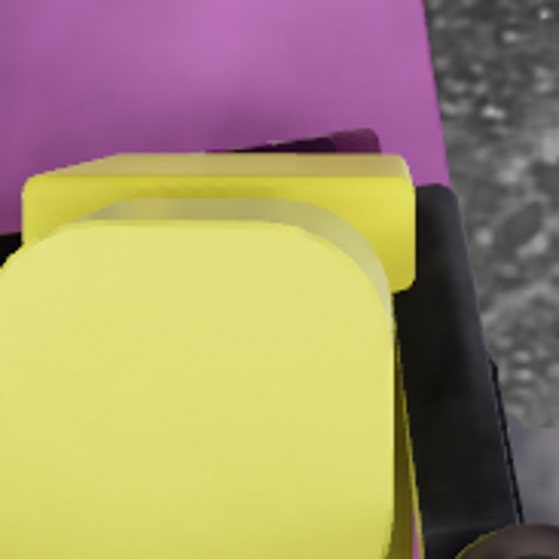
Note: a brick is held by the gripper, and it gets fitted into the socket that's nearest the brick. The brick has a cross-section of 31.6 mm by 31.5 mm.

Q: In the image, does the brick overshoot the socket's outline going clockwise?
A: Yes.
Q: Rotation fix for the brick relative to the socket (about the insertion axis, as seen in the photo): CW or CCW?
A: CCW
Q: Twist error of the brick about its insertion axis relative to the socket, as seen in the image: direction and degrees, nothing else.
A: clockwise 8.4°
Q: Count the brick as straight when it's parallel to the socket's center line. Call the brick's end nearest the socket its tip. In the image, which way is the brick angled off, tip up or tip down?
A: Tip up
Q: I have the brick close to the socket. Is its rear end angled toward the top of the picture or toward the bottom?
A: Bottom
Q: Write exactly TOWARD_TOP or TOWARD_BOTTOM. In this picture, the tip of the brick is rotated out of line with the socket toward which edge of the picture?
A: TOWARD_TOP
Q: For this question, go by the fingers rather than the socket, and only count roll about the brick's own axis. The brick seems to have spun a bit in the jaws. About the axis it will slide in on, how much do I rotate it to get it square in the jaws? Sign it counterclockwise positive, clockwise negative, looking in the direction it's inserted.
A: 7.1°
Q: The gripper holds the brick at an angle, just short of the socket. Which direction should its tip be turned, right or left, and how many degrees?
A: Left, 11.5 degrees
